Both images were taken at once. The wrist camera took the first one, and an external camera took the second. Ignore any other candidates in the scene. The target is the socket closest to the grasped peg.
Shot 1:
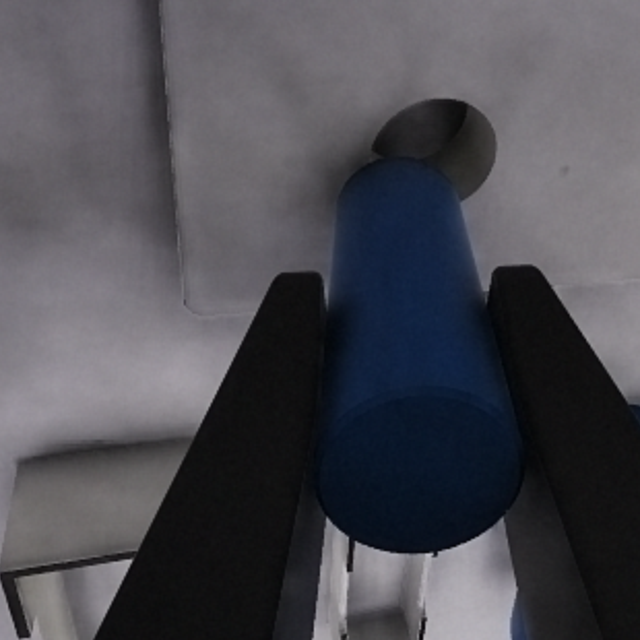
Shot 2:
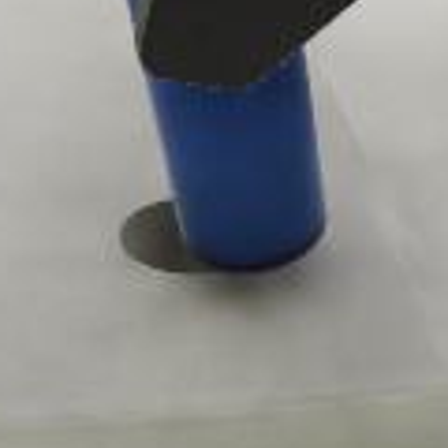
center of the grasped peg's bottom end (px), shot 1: (398, 213)
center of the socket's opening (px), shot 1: (434, 157)
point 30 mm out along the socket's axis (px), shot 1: (506, 308)
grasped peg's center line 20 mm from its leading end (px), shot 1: (405, 289)
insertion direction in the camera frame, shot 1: [-0.27, -0.55, 0.79]
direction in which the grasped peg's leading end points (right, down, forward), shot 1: [-0.10, -0.39, 0.91]
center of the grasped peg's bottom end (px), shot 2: (254, 224)
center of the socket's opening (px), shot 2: (194, 232)
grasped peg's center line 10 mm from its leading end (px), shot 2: (241, 154)
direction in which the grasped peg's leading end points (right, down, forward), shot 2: [0.20, 0.77, 0.61]
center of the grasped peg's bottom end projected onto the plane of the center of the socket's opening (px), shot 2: (254, 252)
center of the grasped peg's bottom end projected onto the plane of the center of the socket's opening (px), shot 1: (392, 198)
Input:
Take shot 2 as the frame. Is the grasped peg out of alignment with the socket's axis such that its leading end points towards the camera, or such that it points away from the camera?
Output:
away
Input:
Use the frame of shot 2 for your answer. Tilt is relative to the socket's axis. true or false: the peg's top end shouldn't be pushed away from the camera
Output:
false
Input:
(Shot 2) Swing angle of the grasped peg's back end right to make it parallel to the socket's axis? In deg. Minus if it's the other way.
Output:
9
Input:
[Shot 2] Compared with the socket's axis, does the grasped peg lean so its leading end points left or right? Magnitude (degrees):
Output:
9 deg right
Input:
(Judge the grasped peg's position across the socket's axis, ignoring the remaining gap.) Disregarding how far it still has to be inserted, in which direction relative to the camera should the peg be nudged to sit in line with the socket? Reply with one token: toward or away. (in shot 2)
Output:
away
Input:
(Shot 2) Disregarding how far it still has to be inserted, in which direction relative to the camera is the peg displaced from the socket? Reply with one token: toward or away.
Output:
toward
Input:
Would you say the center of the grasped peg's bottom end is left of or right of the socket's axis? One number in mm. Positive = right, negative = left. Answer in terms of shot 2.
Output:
7
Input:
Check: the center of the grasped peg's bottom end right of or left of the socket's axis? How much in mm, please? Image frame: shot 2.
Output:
7 mm right
